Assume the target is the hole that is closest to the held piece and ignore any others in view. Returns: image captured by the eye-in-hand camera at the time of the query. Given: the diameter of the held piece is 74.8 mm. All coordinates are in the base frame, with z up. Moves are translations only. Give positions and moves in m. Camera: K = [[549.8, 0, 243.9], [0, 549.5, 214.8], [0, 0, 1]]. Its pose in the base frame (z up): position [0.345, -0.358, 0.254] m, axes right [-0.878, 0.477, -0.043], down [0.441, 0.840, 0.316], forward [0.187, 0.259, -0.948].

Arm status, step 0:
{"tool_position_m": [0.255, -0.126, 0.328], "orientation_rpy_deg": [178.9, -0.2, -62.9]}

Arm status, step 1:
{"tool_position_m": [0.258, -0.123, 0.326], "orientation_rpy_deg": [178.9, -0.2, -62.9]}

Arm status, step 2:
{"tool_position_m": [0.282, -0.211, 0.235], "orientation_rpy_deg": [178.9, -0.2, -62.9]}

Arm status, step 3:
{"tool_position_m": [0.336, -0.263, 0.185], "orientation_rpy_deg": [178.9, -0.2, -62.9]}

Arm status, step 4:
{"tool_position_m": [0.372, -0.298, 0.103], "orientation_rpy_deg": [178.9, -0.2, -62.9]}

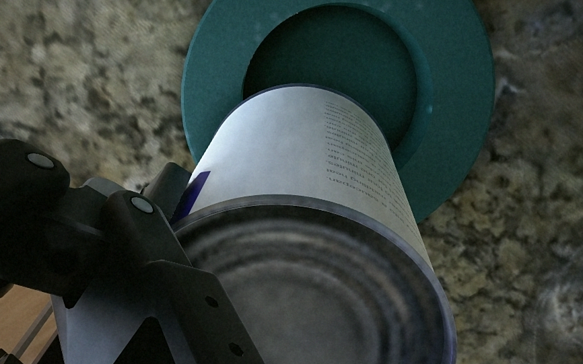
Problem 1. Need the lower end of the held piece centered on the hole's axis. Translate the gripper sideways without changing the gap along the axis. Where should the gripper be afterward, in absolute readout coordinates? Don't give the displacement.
[0.346, -0.315, 0.103]
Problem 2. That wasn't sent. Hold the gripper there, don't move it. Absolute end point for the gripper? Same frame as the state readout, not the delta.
[0.372, -0.298, 0.103]
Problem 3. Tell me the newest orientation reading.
[178.9, -0.2, -62.9]
